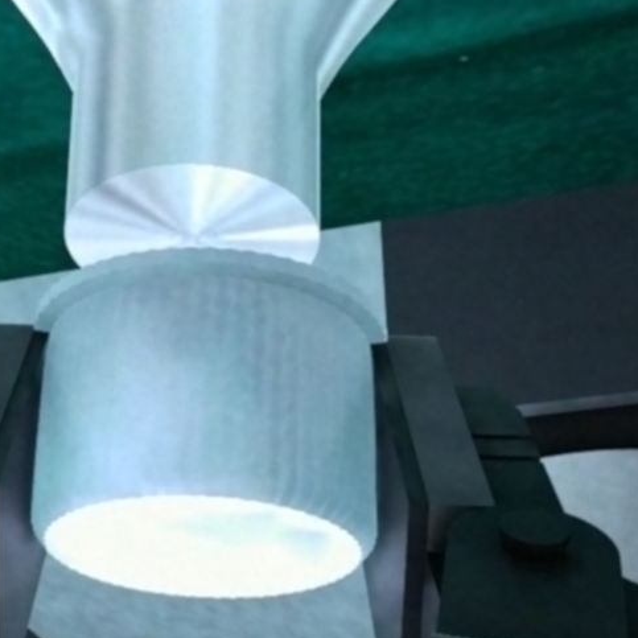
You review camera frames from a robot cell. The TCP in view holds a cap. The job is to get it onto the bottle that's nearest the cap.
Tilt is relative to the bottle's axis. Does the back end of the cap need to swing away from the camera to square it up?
No
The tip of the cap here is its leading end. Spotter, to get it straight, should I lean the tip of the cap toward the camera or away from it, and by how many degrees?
Away from the camera, 4°
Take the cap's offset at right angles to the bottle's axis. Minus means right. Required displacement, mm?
2 mm
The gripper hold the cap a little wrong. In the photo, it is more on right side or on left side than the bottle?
Right side
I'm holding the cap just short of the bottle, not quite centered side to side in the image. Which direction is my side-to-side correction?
Leftward.
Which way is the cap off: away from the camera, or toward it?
away
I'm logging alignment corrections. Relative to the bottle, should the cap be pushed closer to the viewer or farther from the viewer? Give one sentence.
It should be pushed closer to the viewer.
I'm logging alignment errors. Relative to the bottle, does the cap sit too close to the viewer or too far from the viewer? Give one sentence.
It sits too far from the viewer.
